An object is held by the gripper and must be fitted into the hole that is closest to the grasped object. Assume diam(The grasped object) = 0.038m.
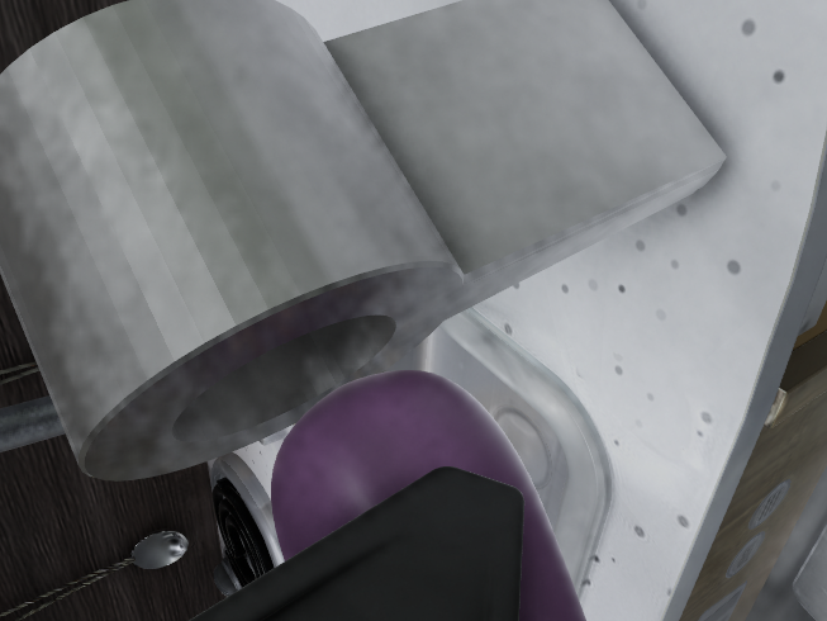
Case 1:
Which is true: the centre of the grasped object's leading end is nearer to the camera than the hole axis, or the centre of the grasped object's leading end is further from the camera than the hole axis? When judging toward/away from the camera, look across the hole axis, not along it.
Nearer

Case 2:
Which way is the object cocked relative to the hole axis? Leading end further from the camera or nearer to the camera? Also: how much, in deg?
Further, 1°

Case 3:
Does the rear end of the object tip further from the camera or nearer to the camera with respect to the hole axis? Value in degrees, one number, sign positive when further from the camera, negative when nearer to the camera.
-1

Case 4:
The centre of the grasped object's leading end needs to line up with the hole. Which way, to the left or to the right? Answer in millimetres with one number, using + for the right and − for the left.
-7.6

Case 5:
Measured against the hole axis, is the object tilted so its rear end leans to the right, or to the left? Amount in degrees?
Left, 2°

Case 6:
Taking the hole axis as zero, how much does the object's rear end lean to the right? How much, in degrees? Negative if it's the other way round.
-2
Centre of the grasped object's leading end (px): (344,384)
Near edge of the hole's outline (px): (269,350)
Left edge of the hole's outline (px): (177,439)
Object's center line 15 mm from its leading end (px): (385,470)
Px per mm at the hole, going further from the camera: 1.6
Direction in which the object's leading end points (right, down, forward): [-0.45, -0.85, 0.29]
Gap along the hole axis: 5.4 mm
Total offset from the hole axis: 8.0 mm
